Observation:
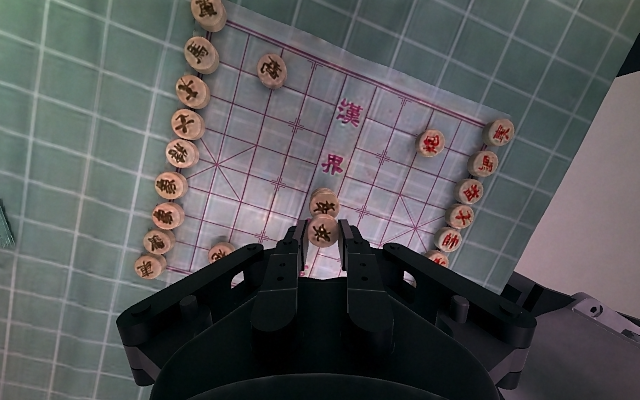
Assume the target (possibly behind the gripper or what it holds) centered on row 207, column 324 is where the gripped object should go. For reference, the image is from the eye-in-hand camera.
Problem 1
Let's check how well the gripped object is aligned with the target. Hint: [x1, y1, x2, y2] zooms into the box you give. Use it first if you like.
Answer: [240, 170, 360, 290]
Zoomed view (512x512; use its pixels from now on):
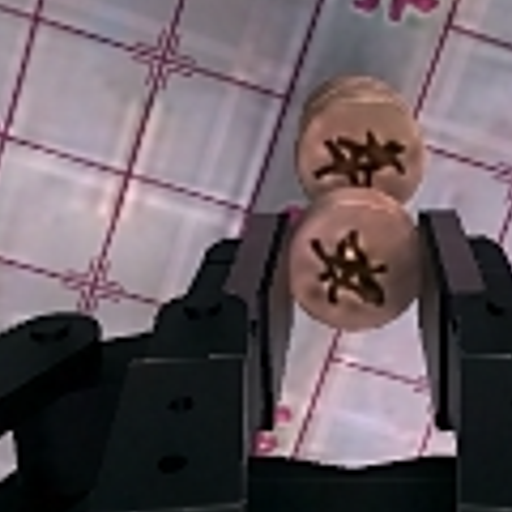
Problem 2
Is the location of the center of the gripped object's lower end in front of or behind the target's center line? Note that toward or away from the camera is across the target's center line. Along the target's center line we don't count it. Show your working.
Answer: Leading end at (354, 248), target at (361, 161)
Gap along the axis ≈ 4.1 mm
Pushed straight on, it lands at (353, 241)
Its miss has a component of 75.1 px away from the viewer
Scale that way ≈ 5.08 px/mm
Offset = 75.1 / 5.08 = 14.8 mm
Answer: behind
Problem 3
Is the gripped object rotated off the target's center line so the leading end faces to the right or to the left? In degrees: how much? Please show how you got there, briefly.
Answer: Leading end at (354, 248)
10 mm back along its center line: (354, 270)
If it were straight, that would be at (358, 266)
The difference has a component of 4.6 px to the left
At about 5.69 px/mm, that's 4.6 / 5.69 = 0.8 mm
Its back end leans asin(0.8 / 10) = 5° that way, so its leading end points to the right
Answer: right, 5°
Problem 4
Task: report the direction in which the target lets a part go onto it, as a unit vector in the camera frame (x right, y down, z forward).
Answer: [-0.05, -0.18, 0.98]
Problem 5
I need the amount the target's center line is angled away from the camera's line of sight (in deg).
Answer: 13°
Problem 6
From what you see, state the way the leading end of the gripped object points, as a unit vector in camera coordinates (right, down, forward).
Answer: [0.01, -0.24, 0.97]
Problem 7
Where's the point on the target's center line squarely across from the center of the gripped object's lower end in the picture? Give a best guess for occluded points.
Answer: (363, 166)
